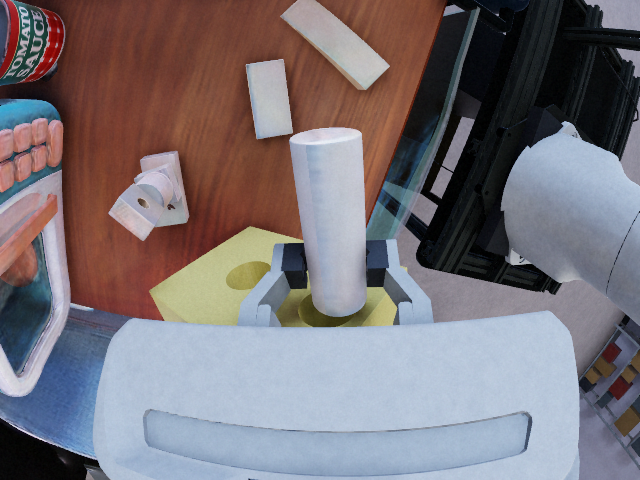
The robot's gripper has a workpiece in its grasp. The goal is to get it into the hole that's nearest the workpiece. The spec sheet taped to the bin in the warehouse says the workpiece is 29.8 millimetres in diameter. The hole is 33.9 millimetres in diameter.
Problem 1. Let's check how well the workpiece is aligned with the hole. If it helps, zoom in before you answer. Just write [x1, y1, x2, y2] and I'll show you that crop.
[190, 90, 470, 370]
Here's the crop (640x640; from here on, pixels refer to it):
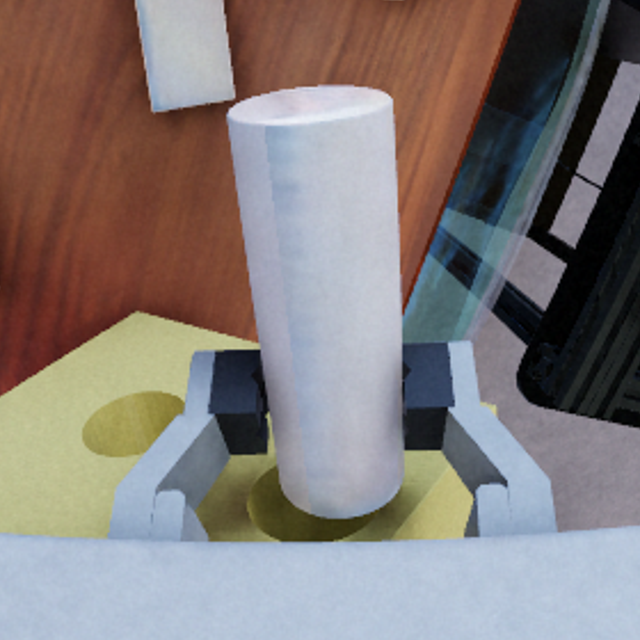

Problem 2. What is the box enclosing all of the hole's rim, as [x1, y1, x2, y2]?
[248, 453, 384, 545]

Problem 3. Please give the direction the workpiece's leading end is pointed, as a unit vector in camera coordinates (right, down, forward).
[0.10, 0.85, 0.52]

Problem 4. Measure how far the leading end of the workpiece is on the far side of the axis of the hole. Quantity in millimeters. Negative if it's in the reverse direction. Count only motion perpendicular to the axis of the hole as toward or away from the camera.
-1.0

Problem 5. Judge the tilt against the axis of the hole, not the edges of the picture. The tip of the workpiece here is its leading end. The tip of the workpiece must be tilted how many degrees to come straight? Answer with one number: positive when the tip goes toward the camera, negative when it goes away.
+2°

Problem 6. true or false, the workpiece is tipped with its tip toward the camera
false

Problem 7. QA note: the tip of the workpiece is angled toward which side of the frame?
Left

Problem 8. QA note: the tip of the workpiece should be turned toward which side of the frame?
Right

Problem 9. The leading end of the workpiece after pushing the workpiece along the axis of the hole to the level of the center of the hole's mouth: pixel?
[344, 494]

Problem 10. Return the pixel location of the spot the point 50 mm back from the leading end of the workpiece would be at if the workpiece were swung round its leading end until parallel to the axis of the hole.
[317, 286]

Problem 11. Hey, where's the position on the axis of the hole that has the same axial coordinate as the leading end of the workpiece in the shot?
[312, 476]

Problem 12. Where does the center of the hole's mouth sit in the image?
[315, 495]

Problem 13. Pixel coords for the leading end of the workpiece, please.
[341, 475]

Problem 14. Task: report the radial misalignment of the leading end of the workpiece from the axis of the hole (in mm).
7.2 mm
